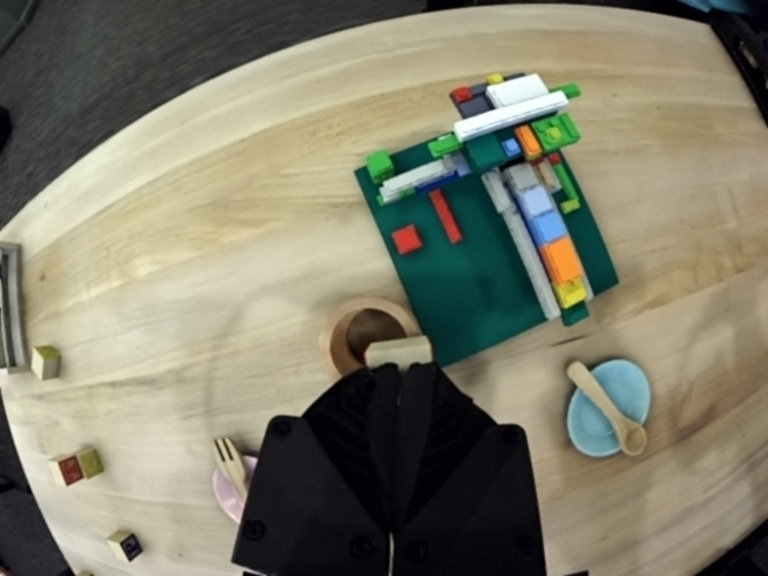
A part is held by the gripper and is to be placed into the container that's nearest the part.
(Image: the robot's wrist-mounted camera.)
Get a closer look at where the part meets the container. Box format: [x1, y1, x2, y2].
[240, 270, 500, 530]
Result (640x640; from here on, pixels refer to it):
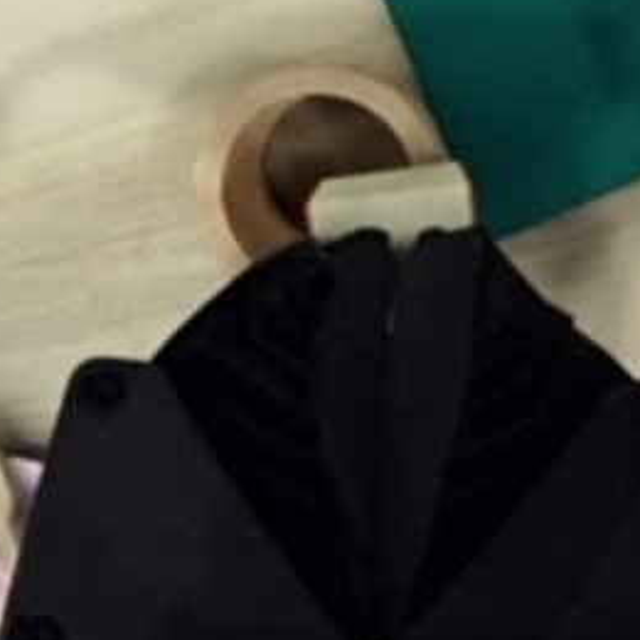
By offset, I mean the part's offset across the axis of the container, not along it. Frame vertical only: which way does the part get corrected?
Toward the top
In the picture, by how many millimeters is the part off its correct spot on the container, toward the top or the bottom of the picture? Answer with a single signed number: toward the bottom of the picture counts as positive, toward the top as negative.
+8.3 mm
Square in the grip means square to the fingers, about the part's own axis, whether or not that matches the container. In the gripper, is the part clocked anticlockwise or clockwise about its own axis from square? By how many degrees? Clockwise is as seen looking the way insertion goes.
anticlockwise, 10°
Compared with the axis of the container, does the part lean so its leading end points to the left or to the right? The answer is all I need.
left
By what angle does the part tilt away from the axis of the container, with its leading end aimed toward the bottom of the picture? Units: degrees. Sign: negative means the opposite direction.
-2
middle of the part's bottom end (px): (399, 236)
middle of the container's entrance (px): (317, 192)
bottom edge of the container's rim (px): (317, 287)
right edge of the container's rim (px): (416, 193)
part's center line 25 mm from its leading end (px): (398, 265)
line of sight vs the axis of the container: 11°
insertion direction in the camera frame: [0.09, 0.03, 1.00]
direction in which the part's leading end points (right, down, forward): [0.06, 0.01, 1.00]
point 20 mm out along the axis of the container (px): (303, 205)
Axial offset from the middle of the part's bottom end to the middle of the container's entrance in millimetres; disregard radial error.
Can't tell exactly from nearly end-on: about 4 to 24 mm. A side view would settle it.
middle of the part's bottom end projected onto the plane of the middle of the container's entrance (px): (400, 229)
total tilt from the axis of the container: 3°
